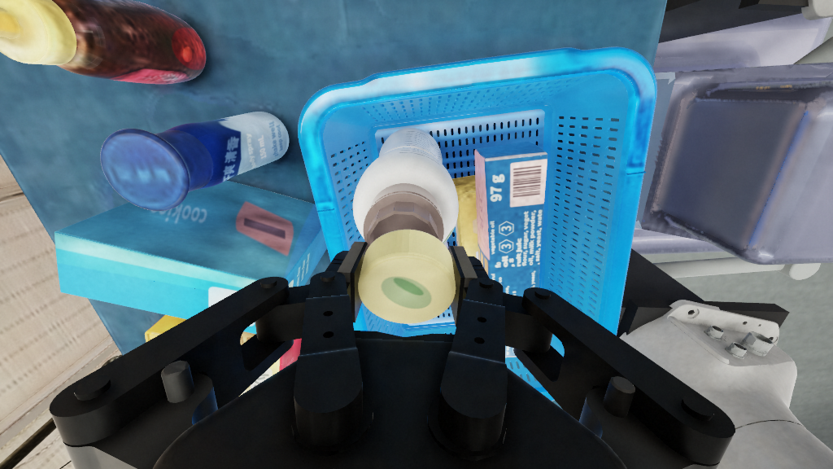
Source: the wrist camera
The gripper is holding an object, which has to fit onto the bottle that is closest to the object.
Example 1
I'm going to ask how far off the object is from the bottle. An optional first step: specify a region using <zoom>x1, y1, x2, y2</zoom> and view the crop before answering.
<zoom>330, 170, 480, 320</zoom>
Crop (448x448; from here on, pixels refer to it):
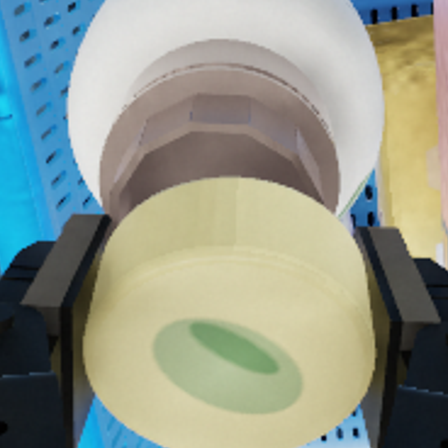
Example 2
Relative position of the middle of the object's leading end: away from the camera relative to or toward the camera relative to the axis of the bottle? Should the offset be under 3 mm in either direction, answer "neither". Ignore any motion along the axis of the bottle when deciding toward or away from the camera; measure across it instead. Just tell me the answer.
Away
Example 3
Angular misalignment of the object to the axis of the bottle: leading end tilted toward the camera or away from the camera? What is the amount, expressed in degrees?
Toward, 11°
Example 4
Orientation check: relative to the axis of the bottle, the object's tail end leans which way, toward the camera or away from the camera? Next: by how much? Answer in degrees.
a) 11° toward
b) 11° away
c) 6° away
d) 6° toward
b
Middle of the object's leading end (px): (232, 282)
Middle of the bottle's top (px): (216, 223)
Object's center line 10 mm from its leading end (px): (230, 327)
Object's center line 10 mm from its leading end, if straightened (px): (231, 316)
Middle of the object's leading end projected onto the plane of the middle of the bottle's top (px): (234, 254)
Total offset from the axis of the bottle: 6.1 mm
